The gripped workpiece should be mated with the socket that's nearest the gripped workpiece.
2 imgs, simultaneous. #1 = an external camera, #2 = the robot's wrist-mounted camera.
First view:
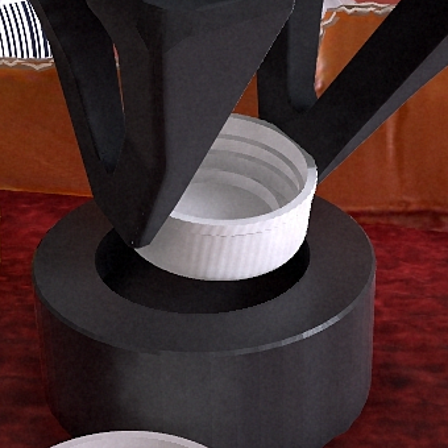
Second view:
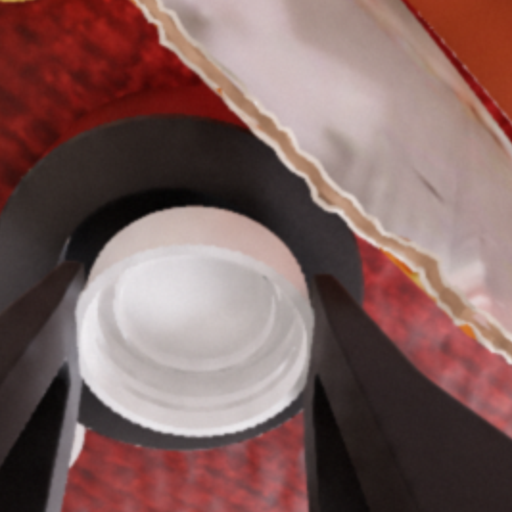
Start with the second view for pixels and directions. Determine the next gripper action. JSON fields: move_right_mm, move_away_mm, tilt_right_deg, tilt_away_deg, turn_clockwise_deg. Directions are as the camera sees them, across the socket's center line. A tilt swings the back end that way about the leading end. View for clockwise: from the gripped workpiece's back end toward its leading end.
{"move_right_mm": -3.8, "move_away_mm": 2.9, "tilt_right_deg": -1, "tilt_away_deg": -9, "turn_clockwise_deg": 0}
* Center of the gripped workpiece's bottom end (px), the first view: [212, 226]
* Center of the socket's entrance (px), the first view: [201, 253]
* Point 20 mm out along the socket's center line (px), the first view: [198, 154]
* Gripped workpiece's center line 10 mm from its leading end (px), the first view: [215, 181]
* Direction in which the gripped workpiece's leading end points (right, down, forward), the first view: [-0.03, 0.81, 0.58]
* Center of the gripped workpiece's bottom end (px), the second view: [197, 296]
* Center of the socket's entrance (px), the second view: [172, 301]
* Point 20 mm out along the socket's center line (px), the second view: [162, 363]
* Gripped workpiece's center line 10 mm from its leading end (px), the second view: [194, 334]
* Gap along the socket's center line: 3.0 mm
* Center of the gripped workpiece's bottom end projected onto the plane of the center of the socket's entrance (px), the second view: [198, 288]
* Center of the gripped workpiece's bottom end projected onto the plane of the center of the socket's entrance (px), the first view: [213, 240]
